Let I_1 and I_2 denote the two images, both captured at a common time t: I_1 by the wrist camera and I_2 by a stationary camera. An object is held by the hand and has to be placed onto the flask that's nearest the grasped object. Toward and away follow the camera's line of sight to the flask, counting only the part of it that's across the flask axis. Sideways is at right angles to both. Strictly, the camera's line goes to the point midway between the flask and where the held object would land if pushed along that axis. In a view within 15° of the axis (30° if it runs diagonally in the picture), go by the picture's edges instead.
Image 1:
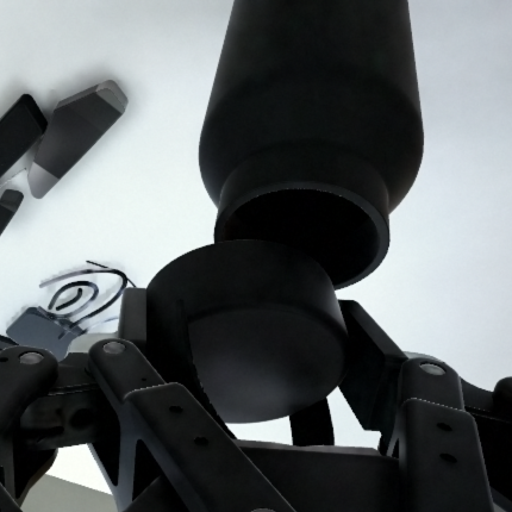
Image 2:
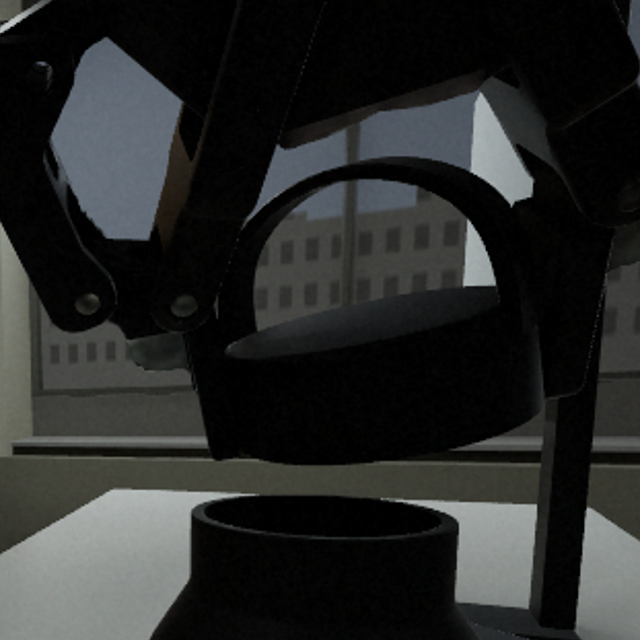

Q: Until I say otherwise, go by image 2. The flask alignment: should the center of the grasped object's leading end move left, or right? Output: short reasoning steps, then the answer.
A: Leading end at (374, 421), flask at (314, 513)
Gap along the axis ≈ 19.0 mm
Pushed straight on, it lands at (370, 502)
Its miss has a component of 55.7 px right
Scale that way ≈ 5.05 px/mm
Offset = 55.7 / 5.05 = 11.0 mm
Answer: Left

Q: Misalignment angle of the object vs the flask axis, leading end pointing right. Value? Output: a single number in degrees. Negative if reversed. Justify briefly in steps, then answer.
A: Leading end at (374, 421)
50 mm back along its center line: (343, 202)
If it were straight, that would be at (384, 196)
The difference has a component of 42.2 px left
At about 5.41 px/mm, that's 42.2 / 5.41 = 7.8 mm
Its rear end leans asin(7.8 / 50) = 9° that way, so its leading end points right
Answer: 9

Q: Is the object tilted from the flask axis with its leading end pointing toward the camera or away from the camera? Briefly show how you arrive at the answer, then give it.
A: If it were straight, the object would be seen about 85° from end-on
It's seen about 74° from end-on
Its rear end leans 85 - 74 = 11° toward the camera, so its leading end points away from the camera
Answer: Away

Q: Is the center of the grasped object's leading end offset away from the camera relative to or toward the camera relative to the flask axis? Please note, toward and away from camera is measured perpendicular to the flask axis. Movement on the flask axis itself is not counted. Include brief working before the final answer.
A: Image 2: leading end at (374, 421), flask at (314, 513)
Image 1: leading end at (235, 310), flask at (297, 244)
Let g be the gap along the axis, d the offset away from image 2's camera, and s the offset to the right in image 2
s ≈ 11.0 mm
In image 2 it looks 21.8 mm out along the axis: 0.98 g + 0.19 d - 0.01 s = 21.8
In image 1 it looks 21.7 mm out along the axis: 0.75 g + 0.61 d - 0.27 s = 21.7
Solving: g = 19.1 mm, d = 17.0 mm
Answer: Away
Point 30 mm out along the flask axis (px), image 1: (290, 325)
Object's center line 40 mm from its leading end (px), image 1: (249, 423)
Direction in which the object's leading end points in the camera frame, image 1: [0.04, -0.71, 0.70]
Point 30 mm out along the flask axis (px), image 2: (319, 378)
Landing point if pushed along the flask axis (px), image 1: (242, 264)

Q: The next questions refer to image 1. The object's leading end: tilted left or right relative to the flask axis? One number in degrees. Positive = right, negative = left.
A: -12

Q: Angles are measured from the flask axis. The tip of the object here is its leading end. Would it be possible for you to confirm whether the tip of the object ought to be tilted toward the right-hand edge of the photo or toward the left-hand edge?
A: It ought to be tilted toward the right-hand edge.
